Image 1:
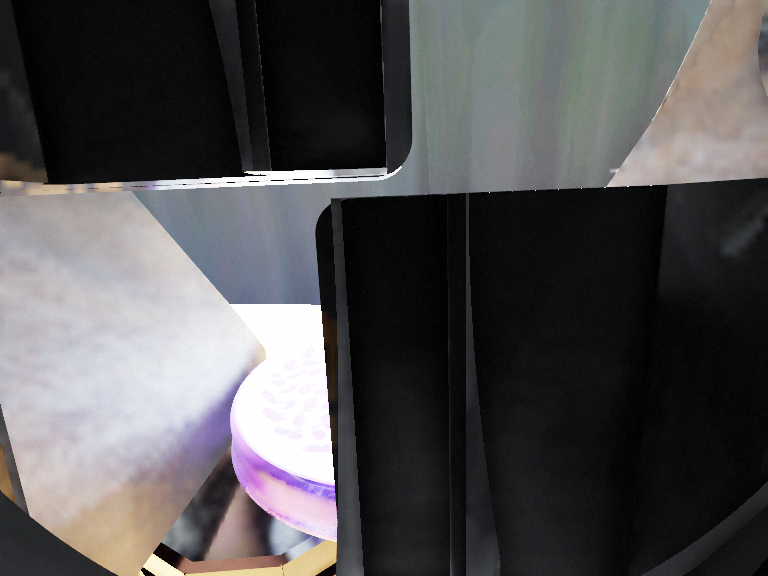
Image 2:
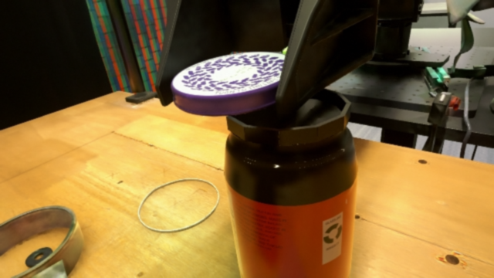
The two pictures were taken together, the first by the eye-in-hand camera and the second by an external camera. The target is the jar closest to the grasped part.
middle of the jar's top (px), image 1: [270, 441]
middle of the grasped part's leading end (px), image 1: [388, 414]
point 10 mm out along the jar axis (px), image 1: [264, 405]
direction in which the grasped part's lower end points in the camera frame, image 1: [0.04, 0.96, 0.29]
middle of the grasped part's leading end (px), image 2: [236, 87]
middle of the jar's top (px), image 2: [285, 103]
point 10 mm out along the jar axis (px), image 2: [284, 84]
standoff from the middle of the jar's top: 6.5 mm
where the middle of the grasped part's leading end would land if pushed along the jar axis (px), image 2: [238, 99]
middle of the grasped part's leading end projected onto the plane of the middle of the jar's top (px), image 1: [389, 437]

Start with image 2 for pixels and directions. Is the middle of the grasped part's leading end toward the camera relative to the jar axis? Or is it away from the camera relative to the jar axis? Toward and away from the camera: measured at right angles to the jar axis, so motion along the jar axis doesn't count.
away

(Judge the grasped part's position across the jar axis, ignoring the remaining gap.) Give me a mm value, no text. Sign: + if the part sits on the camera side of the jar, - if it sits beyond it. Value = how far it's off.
-13.5

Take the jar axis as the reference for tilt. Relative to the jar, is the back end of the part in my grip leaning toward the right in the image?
No

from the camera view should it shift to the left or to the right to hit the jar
to the right

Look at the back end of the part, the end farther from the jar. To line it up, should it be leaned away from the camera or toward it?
Away

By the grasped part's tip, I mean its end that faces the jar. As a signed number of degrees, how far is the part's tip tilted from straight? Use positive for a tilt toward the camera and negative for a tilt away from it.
-4°

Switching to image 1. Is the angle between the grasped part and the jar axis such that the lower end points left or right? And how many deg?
left, 1°
